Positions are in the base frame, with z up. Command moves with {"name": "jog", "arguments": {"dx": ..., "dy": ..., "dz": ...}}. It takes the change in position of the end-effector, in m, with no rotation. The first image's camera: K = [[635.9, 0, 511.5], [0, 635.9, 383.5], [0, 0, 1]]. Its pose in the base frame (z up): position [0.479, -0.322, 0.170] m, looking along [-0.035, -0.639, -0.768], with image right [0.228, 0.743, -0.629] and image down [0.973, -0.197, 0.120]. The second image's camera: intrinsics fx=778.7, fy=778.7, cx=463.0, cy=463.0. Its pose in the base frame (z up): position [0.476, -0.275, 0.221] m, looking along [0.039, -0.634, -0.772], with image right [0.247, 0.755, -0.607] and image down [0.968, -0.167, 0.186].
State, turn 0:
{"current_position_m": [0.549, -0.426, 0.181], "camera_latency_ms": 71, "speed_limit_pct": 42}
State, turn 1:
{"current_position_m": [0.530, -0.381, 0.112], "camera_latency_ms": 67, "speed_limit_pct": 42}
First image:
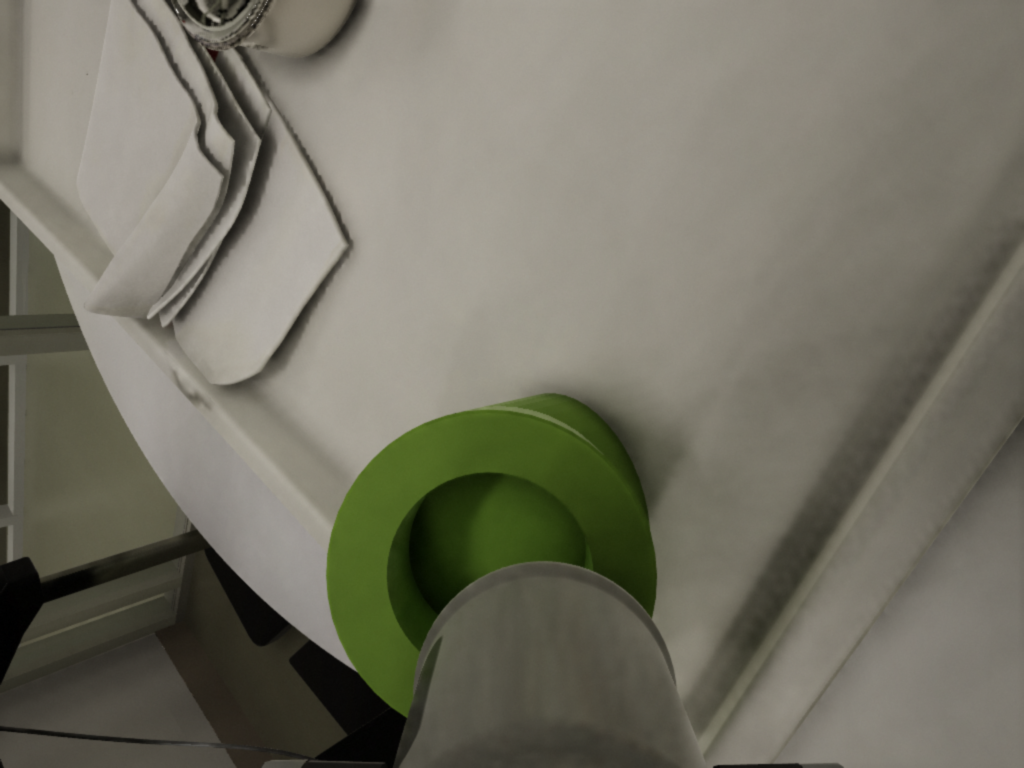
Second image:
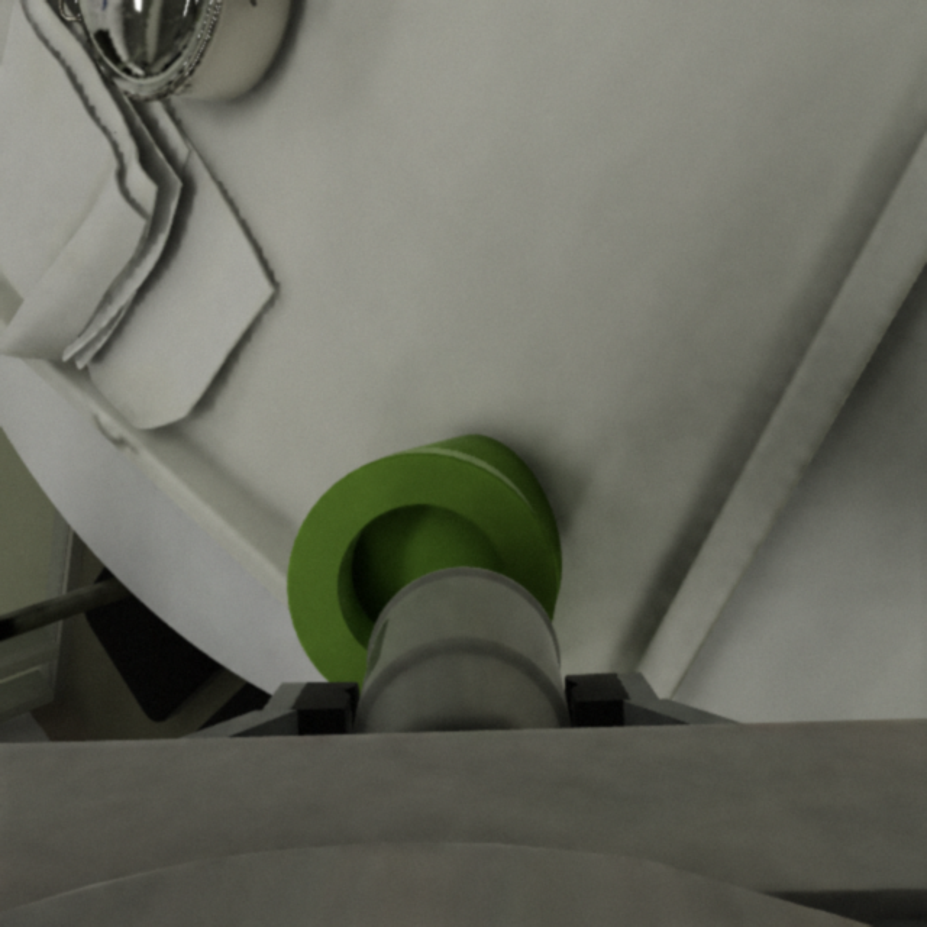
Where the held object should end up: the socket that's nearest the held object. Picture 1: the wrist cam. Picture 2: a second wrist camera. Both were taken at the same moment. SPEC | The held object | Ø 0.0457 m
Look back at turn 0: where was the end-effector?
[0.549, -0.426, 0.181]
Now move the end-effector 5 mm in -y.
{"name": "jog", "arguments": {"dx": 0.000, "dy": -0.005, "dz": 0.000}}
